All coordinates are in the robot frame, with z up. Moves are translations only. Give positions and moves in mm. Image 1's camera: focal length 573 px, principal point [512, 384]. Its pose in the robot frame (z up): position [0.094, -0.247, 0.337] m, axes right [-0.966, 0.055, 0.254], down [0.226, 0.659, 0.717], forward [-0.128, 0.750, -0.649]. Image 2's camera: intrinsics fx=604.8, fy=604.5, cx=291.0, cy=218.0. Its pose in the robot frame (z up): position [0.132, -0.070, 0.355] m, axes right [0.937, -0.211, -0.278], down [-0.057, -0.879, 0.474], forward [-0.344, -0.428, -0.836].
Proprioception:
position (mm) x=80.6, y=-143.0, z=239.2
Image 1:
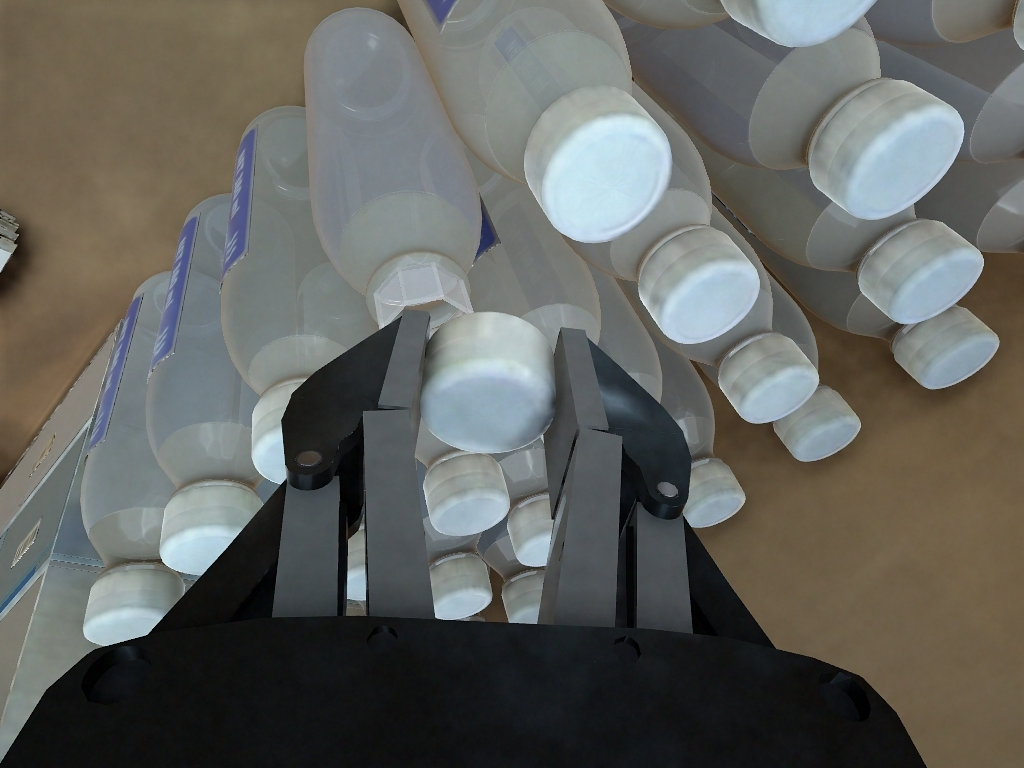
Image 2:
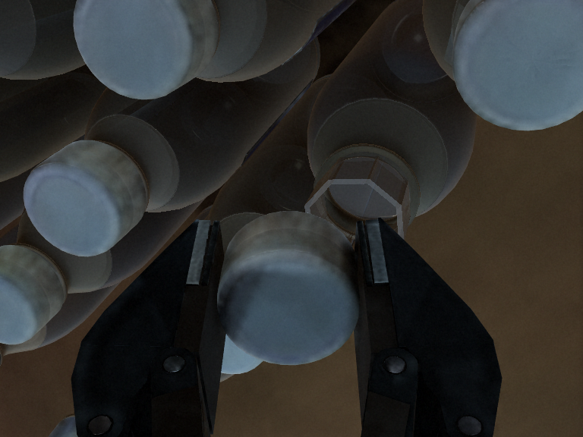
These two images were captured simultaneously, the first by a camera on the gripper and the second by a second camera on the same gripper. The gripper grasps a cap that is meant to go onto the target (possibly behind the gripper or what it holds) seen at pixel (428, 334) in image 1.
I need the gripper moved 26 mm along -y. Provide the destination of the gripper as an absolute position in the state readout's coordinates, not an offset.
x=80.6, y=-169.0, z=239.2
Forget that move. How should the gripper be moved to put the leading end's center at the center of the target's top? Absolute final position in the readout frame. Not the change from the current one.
x=93.6, y=-140.6, z=222.4
